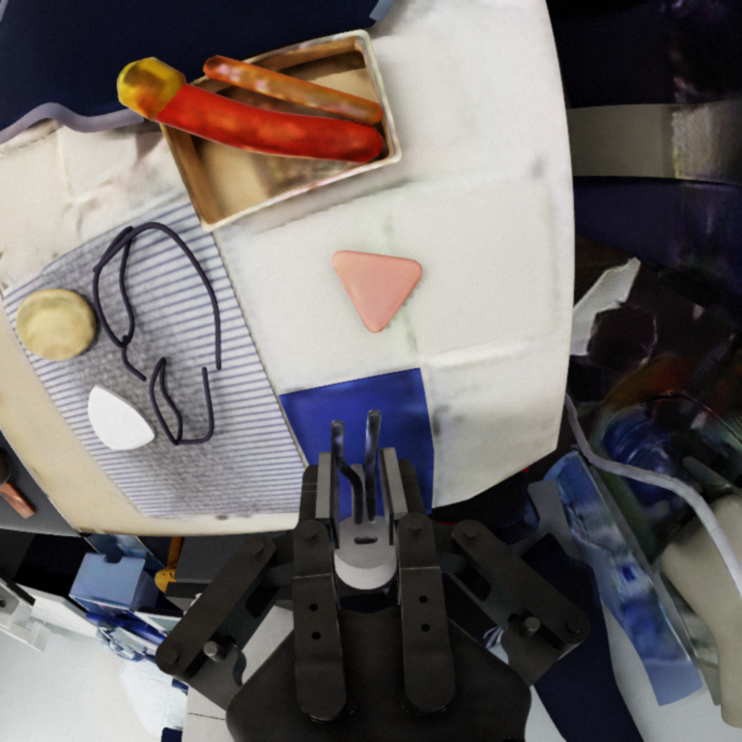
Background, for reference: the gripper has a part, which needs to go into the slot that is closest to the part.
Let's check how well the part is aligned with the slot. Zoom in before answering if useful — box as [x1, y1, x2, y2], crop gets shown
[320, 450, 420, 550]
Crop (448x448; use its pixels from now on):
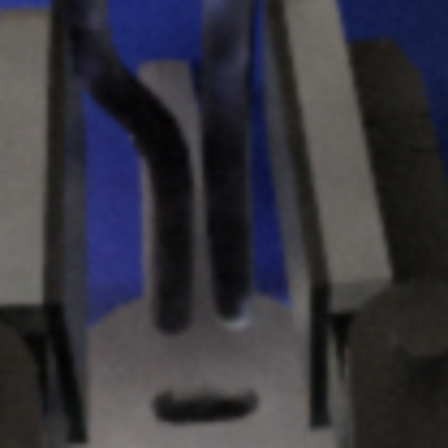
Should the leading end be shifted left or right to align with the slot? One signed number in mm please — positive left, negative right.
-0.1
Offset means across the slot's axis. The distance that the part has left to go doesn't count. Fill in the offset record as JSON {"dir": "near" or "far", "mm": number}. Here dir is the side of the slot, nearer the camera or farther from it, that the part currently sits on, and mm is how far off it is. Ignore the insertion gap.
{"dir": "far", "mm": 3.1}
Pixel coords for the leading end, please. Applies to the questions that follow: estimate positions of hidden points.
(203, 324)
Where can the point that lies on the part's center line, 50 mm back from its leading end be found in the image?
(200, 24)
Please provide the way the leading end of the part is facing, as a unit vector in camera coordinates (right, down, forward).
[0.00, 0.85, 0.53]
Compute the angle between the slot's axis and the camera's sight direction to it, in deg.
32°
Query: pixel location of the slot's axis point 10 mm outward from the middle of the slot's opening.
(204, 360)
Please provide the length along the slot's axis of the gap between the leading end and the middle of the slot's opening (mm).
13.0 mm
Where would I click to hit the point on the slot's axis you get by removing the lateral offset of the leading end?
(204, 346)
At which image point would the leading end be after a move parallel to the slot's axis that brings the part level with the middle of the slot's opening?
(203, 383)
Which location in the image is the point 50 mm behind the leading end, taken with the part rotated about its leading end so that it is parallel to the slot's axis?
(203, 27)
